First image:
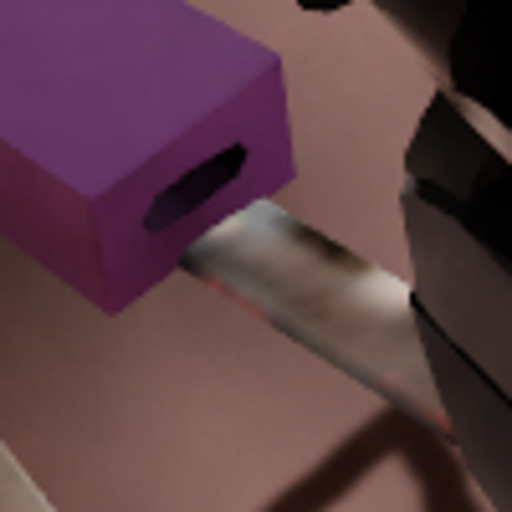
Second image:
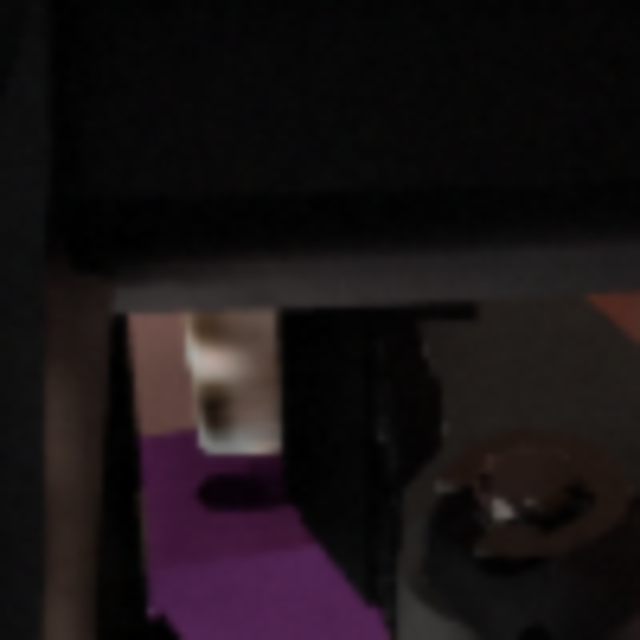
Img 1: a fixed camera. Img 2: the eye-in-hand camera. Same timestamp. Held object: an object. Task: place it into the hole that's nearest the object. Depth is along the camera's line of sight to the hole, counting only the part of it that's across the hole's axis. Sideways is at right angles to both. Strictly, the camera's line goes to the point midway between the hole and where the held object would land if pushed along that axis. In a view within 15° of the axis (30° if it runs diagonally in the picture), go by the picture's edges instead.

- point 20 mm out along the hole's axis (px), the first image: [406, 324]
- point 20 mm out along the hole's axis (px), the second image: [257, 352]
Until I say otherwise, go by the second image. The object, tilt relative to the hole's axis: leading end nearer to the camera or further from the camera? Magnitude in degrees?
0°
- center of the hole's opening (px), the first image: [195, 187]
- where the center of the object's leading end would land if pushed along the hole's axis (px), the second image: [259, 457]
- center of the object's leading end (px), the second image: [258, 441]
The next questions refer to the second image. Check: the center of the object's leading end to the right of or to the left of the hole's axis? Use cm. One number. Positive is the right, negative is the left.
0.0
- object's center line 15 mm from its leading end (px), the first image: [378, 334]
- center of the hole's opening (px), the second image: [263, 488]
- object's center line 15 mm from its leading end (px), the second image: [253, 337]
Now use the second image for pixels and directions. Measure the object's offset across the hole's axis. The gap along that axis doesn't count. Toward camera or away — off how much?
3 mm away from the camera.
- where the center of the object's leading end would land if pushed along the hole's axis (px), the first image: [198, 216]
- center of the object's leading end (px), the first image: [221, 231]
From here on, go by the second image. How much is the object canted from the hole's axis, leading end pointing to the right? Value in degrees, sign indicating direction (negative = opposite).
0
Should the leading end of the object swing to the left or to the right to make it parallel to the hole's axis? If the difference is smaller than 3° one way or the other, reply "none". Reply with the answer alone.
none
